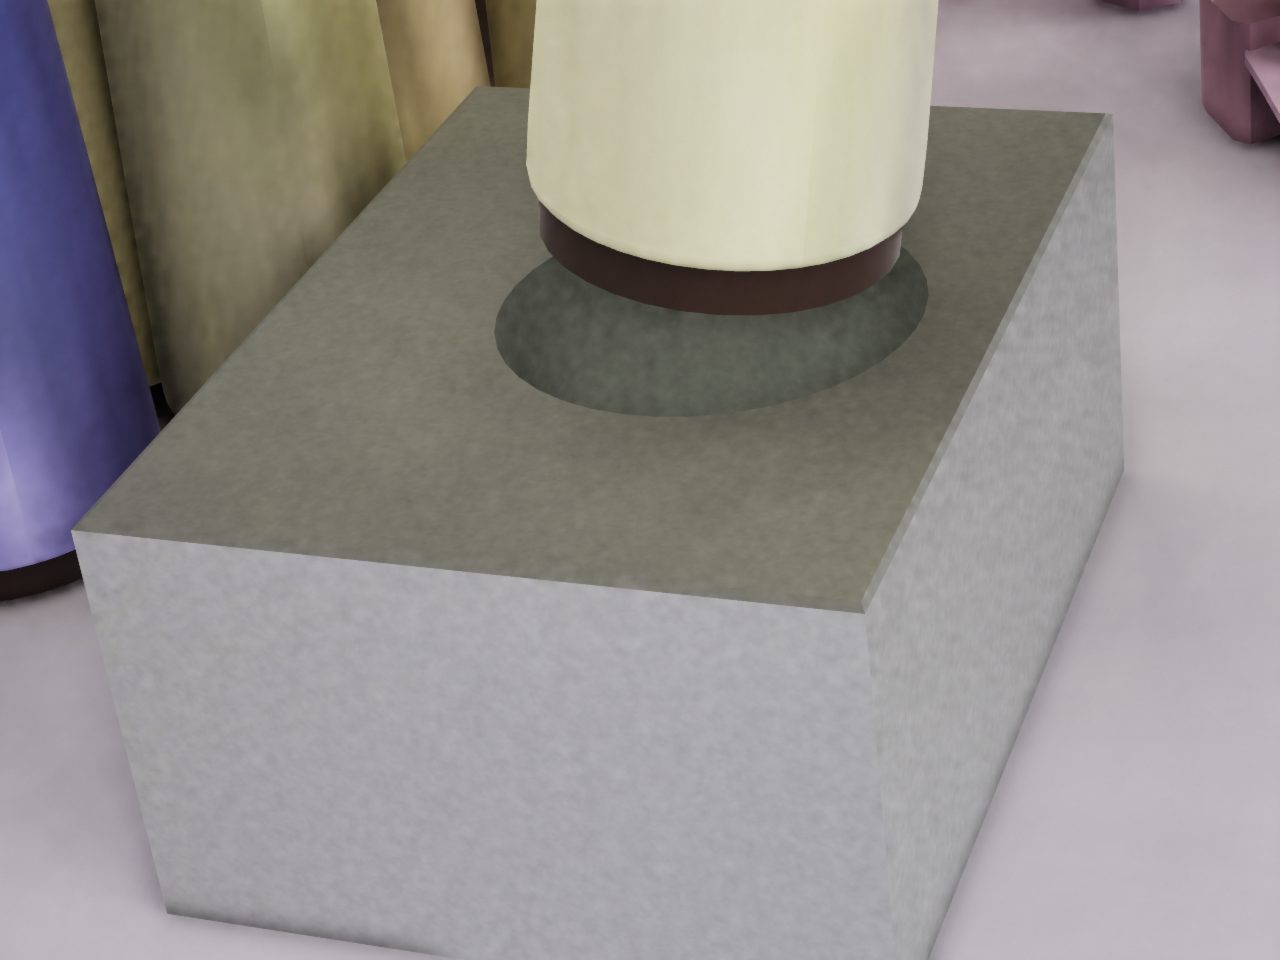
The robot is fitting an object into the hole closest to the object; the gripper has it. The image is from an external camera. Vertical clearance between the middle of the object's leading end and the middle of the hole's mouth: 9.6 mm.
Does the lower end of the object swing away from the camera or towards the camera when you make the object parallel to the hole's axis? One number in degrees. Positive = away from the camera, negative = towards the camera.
0

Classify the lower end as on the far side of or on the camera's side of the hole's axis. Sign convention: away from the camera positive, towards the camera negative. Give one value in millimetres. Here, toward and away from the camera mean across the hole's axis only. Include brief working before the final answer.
Lower end at (719, 229), hole at (710, 306)
Gap along the axis ≈ 9.6 mm
Pushed straight in, it lands at (728, 308)
Its miss has a component of 4.3 px towards the camera
Scale that way ≈ 4.29 px/mm
Offset = 4.3 / 4.29 = 1.0 mm
So: -1.0

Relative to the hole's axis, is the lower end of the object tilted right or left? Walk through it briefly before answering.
Lower end at (719, 229)
20 mm back along its center line: (732, 56)
If it were straight, that would be at (701, 57)
The difference has a component of 30.9 px right
At about 9.64 px/mm, that's 30.9 / 9.64 = 3.2 mm
Its top leans asin(3.2 / 20) = 9° that way, so its lower end points left
So: Left
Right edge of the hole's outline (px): (927, 281)
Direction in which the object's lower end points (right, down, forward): [-0.05, 0.85, 0.52]
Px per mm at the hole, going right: 9.2
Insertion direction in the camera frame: [0.11, 0.85, 0.52]
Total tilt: 9 degrees
